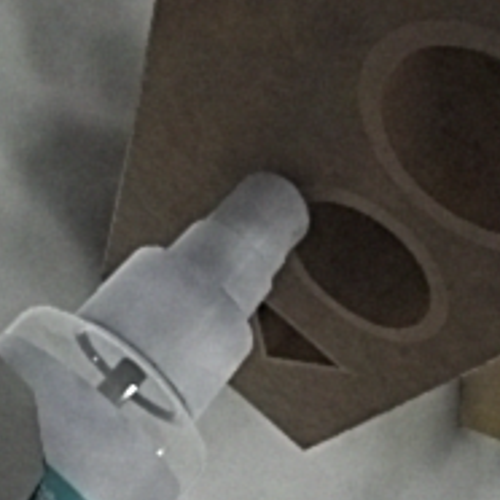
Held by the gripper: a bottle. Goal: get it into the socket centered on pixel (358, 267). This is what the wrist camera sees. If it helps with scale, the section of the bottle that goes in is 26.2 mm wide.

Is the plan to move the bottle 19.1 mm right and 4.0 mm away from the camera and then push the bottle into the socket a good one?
Yes. It's already straight, so go ahead.
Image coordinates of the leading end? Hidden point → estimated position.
[279, 200]
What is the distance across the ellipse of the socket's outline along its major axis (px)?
167
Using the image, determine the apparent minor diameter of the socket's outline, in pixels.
89
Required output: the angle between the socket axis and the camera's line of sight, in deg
57
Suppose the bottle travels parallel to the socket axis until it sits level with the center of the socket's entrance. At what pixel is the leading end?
[286, 193]
